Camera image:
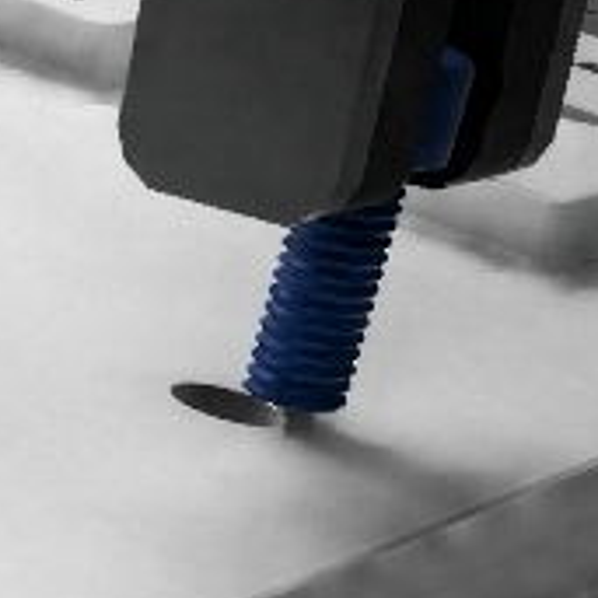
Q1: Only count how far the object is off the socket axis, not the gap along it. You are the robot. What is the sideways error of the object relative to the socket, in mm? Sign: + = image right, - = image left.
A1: +5 mm
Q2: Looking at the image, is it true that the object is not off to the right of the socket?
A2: No
